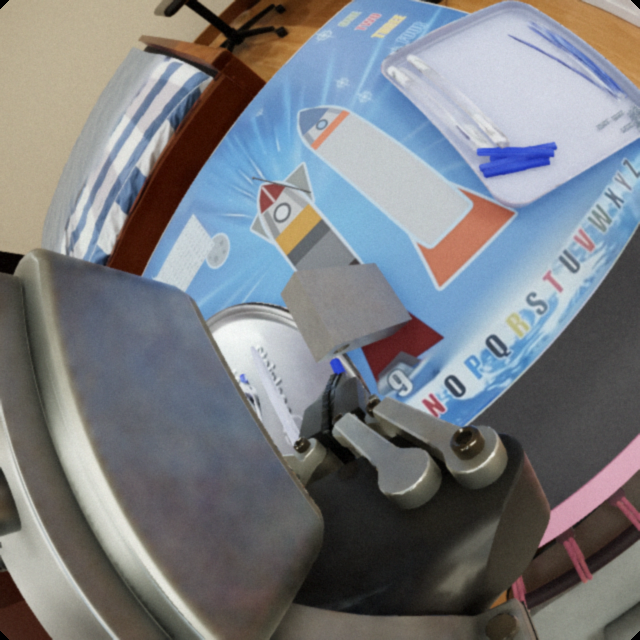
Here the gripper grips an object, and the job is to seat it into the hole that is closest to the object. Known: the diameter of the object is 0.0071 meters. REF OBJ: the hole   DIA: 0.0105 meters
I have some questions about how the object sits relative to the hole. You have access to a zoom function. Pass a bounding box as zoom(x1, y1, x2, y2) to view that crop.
zoom(290, 290, 390, 390)
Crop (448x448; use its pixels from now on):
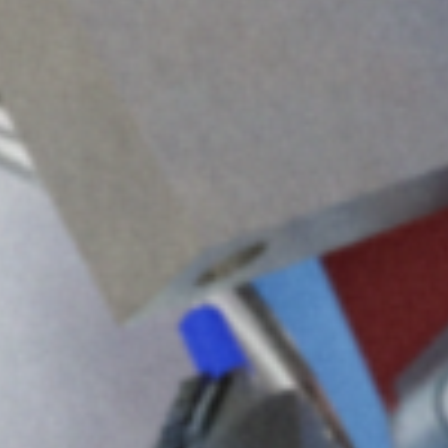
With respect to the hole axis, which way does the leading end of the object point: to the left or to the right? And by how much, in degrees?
2.1° right
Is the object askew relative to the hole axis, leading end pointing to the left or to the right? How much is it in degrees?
2.1° right
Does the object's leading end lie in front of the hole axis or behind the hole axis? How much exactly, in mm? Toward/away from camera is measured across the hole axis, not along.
Hard to tell from this view: probably between 11.0 mm in front and 1.0 mm behind. A closer look or another angle would help.
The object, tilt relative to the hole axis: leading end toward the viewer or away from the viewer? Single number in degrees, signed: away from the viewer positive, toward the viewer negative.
14.0
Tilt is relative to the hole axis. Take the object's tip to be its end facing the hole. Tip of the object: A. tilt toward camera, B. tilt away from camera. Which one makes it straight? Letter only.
A
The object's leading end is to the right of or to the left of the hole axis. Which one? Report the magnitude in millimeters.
6.7 mm left
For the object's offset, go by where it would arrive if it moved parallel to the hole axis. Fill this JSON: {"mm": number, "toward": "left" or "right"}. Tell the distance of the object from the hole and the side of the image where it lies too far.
{"mm": 6.7, "toward": "left"}
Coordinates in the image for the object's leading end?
(196, 313)
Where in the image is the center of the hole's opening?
(231, 265)
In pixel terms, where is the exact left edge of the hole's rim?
(194, 285)
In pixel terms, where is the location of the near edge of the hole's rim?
(227, 256)
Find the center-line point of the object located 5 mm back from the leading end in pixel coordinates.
(212, 346)
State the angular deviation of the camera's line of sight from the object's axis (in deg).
65.6
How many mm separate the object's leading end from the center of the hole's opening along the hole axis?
3.7 mm
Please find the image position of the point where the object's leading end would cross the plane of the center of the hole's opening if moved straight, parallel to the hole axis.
(182, 288)
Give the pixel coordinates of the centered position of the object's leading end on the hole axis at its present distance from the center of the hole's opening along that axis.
(245, 289)
